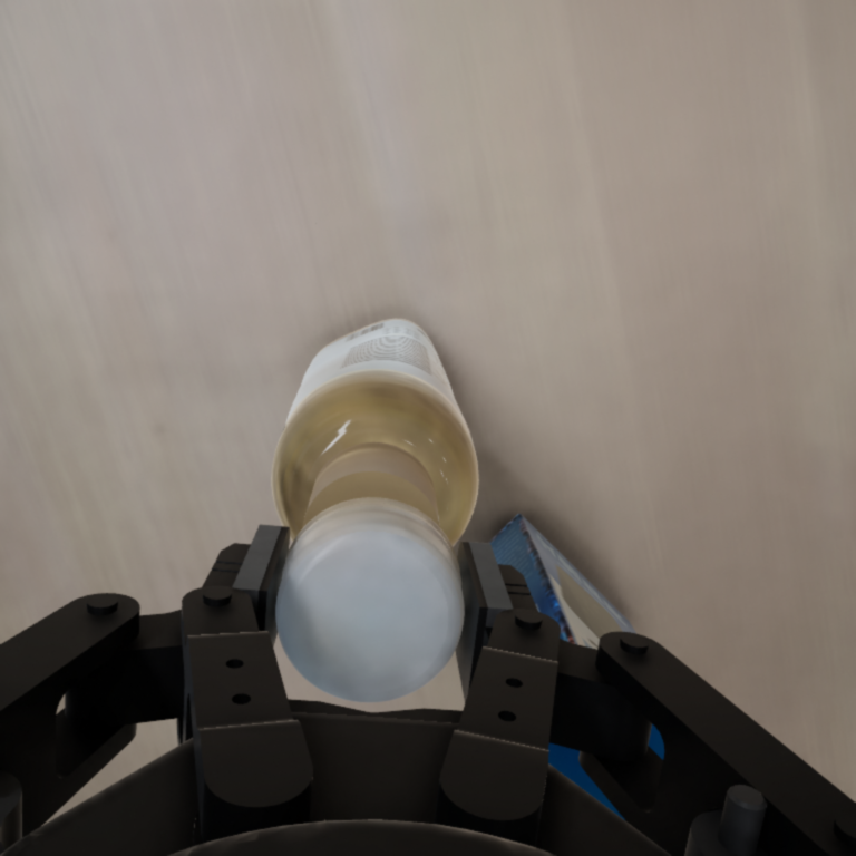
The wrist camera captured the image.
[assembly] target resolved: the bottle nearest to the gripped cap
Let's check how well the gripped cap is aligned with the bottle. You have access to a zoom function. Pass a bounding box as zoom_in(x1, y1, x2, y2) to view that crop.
zoom_in(190, 430, 520, 760)
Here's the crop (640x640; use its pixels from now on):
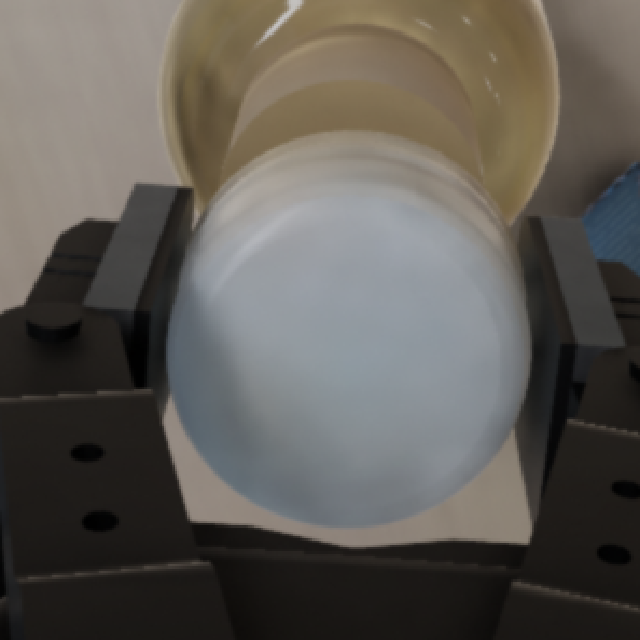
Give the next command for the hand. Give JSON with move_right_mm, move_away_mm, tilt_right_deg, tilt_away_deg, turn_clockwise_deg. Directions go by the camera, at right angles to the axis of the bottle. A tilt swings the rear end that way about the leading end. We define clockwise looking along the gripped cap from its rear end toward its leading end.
{"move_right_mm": -0.8, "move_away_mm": -3.2, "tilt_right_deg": 0, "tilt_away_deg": 5, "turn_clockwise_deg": 0}
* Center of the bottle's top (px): [351, 208]
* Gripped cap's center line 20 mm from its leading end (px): [349, 363]
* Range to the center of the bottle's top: 21.1 cm
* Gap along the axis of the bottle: 19.5 mm
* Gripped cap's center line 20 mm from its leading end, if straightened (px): [347, 379]
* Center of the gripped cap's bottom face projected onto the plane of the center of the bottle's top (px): [356, 230]
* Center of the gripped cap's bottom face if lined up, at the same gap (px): [347, 271]
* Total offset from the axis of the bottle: 3.3 mm
